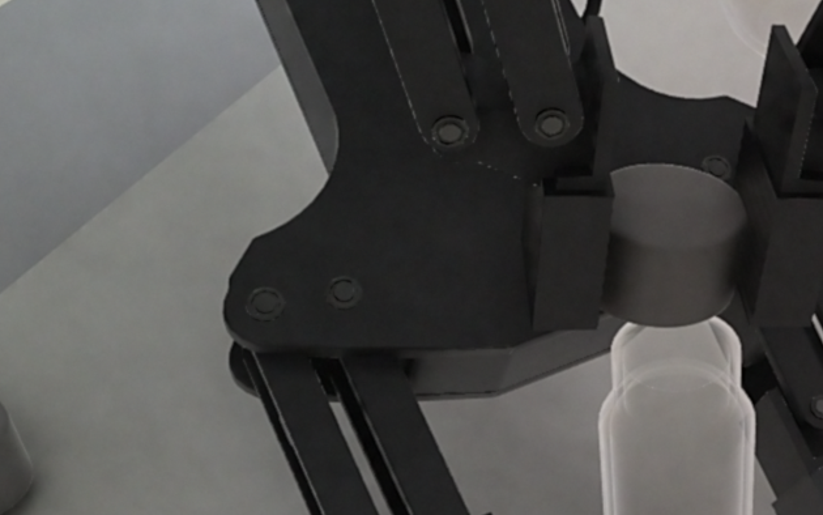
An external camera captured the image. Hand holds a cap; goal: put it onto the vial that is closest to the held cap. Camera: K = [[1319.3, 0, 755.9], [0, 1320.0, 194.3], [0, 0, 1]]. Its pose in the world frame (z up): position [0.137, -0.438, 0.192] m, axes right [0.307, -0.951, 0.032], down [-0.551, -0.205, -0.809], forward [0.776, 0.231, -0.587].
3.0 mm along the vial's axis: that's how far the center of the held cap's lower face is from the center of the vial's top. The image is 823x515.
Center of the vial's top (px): (676, 341)
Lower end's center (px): (656, 282)
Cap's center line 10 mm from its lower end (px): (665, 217)
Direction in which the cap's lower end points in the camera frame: [-0.15, 0.85, 0.51]
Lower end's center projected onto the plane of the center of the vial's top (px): (657, 300)
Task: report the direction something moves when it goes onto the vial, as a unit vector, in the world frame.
[0.00, 0.00, -1.00]
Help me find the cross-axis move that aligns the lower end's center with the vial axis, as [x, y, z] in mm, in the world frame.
[-6.5, -5.2, 0.0]
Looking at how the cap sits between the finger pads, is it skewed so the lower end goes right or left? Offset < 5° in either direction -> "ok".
ok
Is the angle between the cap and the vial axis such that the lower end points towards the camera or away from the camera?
Towards
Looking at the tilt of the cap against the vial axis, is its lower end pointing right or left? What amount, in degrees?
7° left
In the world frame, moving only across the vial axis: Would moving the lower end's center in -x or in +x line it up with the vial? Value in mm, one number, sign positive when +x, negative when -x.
-6.5
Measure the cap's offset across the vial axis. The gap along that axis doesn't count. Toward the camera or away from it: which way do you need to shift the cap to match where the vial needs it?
Toward
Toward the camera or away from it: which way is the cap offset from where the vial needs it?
Away
